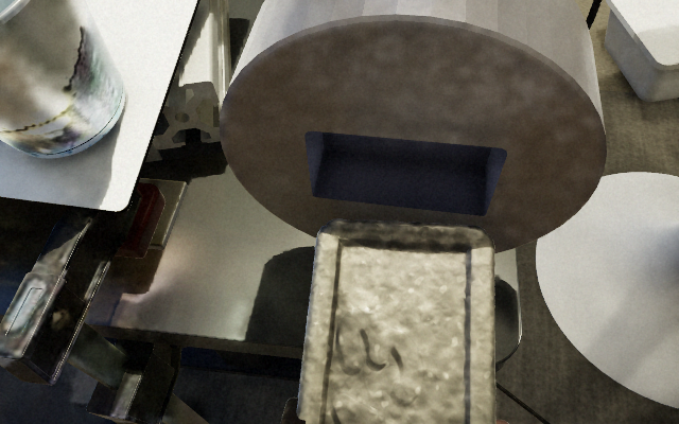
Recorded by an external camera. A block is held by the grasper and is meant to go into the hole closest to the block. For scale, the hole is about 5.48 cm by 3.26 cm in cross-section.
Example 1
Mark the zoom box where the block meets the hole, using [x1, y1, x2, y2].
[269, 0, 679, 410]
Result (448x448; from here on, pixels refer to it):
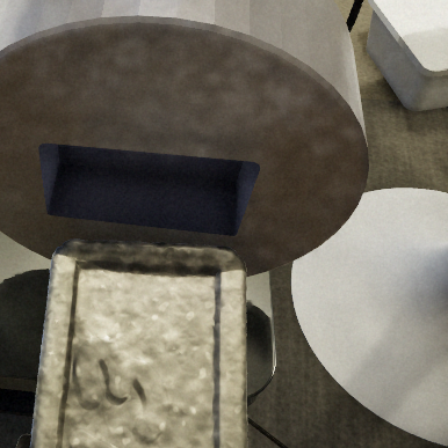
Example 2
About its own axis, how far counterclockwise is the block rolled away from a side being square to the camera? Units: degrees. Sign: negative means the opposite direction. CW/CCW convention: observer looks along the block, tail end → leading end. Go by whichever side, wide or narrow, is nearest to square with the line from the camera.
-1
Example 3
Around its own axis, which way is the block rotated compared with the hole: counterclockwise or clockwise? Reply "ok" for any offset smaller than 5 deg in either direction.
ok
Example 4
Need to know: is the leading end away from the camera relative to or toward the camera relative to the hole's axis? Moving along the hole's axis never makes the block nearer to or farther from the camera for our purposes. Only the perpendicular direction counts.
away
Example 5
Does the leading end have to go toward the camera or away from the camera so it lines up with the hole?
toward
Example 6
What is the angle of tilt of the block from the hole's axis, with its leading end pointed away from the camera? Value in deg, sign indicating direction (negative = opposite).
-16
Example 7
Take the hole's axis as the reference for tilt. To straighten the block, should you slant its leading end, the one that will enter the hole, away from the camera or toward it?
away
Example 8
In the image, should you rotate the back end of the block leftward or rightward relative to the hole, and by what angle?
Leftward, 4°
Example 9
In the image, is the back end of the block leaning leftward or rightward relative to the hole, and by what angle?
Rightward, 4°
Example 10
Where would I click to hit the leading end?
(146, 251)
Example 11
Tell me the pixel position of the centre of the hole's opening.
(142, 192)
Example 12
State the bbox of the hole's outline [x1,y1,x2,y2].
[34, 141, 262, 236]
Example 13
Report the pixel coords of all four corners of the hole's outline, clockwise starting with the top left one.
(34, 141), (262, 162), (236, 236), (47, 215)
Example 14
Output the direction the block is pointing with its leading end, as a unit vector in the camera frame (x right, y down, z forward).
[0.09, -0.96, 0.28]
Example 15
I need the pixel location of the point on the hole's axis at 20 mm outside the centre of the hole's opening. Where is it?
(133, 256)
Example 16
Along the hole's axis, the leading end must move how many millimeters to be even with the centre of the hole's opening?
8 mm
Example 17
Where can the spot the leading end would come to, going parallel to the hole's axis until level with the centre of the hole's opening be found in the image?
(149, 228)
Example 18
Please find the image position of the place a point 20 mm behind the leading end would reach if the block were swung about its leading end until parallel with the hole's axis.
(138, 316)
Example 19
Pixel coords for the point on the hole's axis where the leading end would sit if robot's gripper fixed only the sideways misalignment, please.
(139, 216)
